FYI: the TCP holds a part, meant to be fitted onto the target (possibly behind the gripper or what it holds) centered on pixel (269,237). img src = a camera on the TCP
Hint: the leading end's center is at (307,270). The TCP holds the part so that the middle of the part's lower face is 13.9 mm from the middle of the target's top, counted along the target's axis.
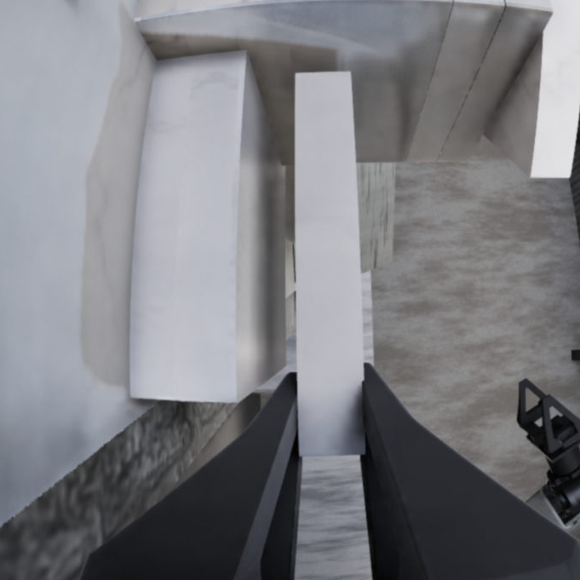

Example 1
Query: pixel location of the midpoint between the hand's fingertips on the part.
(329,385)

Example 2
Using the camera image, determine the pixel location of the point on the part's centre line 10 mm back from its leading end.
(337,269)

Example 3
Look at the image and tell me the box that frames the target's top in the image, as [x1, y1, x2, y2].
[237, 32, 287, 405]

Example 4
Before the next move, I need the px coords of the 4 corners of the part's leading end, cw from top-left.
(294,57), (312,181), (316,395), (299,457)

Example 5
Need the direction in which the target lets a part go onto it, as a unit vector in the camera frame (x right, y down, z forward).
[-1.00, 0.03, 0.03]

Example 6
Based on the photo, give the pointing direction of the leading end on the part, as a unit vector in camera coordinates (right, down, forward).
[-1.00, 0.03, 0.02]

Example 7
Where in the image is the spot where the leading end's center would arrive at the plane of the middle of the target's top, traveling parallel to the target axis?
(267,271)

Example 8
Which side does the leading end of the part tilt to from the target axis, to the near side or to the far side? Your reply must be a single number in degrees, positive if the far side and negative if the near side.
-1

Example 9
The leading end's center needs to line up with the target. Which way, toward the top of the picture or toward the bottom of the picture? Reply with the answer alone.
up

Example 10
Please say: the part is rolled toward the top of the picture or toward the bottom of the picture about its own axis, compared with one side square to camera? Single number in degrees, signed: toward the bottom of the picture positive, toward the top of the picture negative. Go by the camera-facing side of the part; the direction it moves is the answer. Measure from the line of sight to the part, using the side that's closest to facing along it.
-8

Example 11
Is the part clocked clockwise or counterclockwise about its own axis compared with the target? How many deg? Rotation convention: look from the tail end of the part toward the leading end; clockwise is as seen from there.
1° clockwise

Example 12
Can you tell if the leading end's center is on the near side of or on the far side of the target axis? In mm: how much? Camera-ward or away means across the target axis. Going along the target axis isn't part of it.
Can't tell exactly from this view: somewhere between 14.0 mm to the near side and 4.0 mm to the near side. I'd look again from closer, or from another side.
